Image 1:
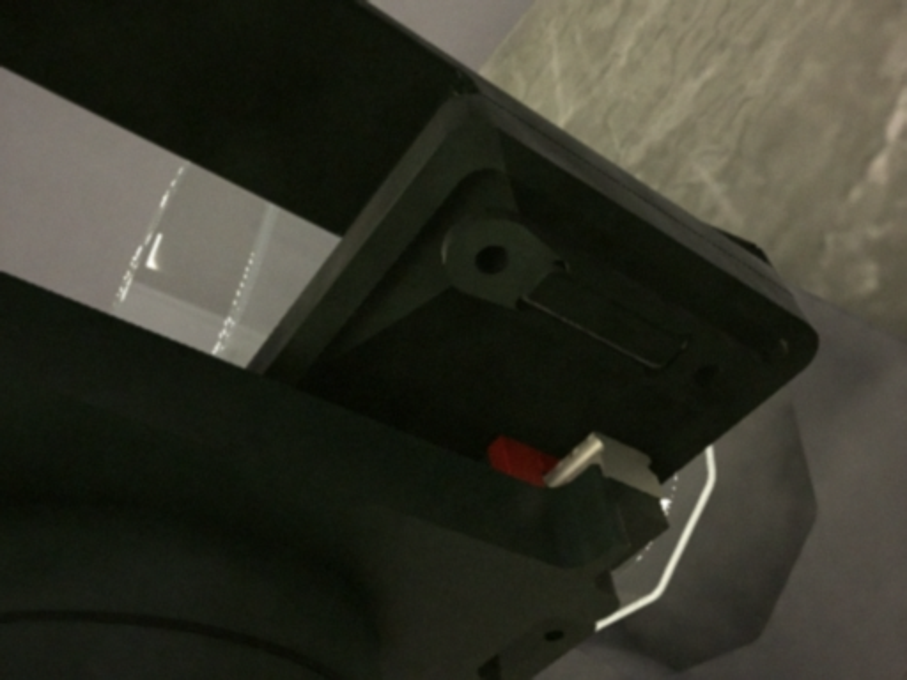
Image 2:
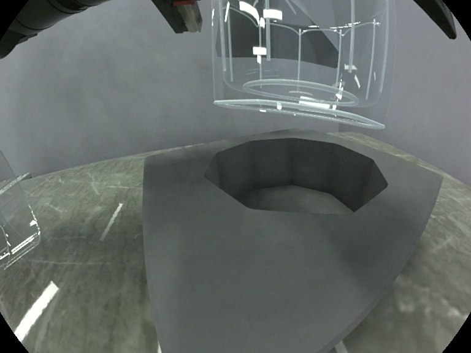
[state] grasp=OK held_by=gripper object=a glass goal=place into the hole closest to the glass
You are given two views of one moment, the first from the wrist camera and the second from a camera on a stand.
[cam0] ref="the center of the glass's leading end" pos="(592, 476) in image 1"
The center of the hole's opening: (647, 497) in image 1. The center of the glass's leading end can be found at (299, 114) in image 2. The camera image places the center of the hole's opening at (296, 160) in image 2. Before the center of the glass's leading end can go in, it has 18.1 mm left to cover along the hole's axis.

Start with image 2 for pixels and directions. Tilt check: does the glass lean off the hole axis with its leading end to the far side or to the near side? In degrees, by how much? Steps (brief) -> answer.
If it were straight, the glass would be seen about 83° from end-on
It's seen about 91° from end-on
Its tail end leans 91 - 83 = 8° to the far side, so its leading end points to the near side
=> 8° to the near side
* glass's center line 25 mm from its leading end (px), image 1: (495, 438)
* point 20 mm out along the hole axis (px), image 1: (589, 475)
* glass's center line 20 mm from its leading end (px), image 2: (302, 64)
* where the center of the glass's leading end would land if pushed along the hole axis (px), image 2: (297, 159)
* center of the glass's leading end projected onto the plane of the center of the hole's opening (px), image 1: (644, 496)
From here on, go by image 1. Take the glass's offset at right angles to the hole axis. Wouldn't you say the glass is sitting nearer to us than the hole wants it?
No
